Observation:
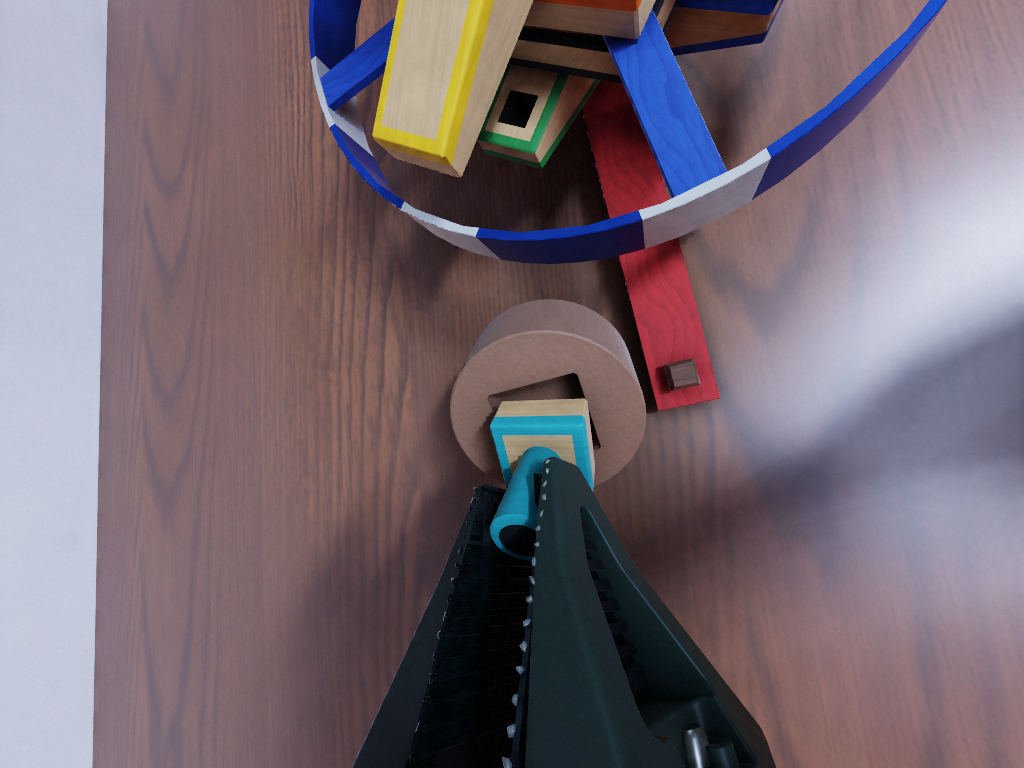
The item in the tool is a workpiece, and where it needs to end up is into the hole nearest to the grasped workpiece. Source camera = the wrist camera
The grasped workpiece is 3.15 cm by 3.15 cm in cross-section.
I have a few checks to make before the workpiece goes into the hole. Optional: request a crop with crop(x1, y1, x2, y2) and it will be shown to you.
crop(450, 270, 710, 530)
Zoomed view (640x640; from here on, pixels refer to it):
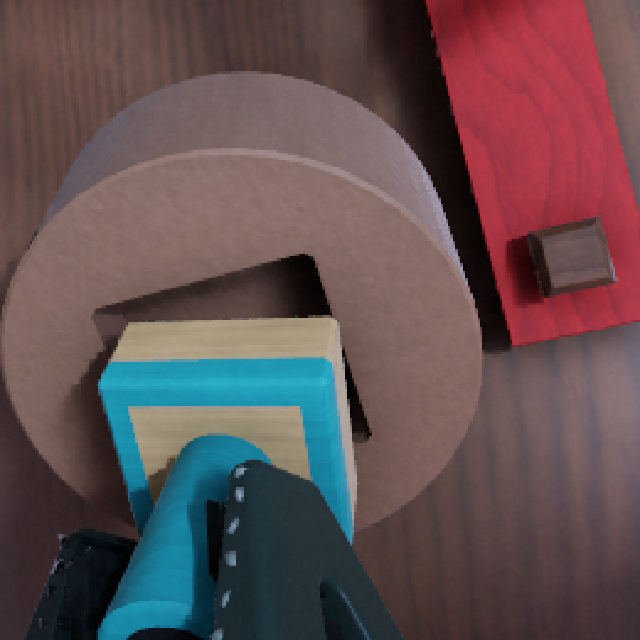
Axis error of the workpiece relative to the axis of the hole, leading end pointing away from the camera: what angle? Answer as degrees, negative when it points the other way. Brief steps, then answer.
If it were straight, the workpiece would be seen about 36° from end-on
It's seen about 40° from end-on
Its rear end leans 40 - 36 = 4° away from the camera, so its leading end points toward the camera
Final answer: -4
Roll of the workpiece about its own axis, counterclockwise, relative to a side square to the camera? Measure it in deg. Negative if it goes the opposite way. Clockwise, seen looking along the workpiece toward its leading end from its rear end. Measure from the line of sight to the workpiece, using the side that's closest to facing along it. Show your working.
Across its leading end, its midline runs from (145, 402) to (349, 401)
Square to the camera, that would run from (143, 375) to (346, 429)
So it's rolled about 20° counterclockwise
Final answer: 20
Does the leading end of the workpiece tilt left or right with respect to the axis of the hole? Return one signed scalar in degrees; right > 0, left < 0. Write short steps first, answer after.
Leading end at (243, 402)
30 mm back along its center line: (205, 551)
If it were straight, that would be at (233, 544)
The difference has a component of 27.2 px left
At about 8.03 px/mm, that's 27.2 / 8.03 = 3.4 mm
Its rear end leans asin(3.4 / 30) = 7° that way, so its leading end points right
Final answer: 7
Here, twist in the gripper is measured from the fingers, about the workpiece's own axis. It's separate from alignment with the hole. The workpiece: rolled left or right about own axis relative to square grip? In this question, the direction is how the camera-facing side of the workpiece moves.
Right
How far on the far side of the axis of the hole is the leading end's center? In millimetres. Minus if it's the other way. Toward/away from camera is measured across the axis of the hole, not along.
0.8
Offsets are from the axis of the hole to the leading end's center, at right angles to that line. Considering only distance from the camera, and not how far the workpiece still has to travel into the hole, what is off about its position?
It is too far from the camera
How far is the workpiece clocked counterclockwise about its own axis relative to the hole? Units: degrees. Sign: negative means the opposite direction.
-10
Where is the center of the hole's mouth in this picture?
(233, 376)
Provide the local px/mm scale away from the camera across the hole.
5.3
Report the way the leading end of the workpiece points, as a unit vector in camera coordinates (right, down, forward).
[0.24, -0.52, 0.82]
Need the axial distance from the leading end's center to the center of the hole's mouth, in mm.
5.4
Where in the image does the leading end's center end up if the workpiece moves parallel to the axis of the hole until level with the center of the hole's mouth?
(245, 382)
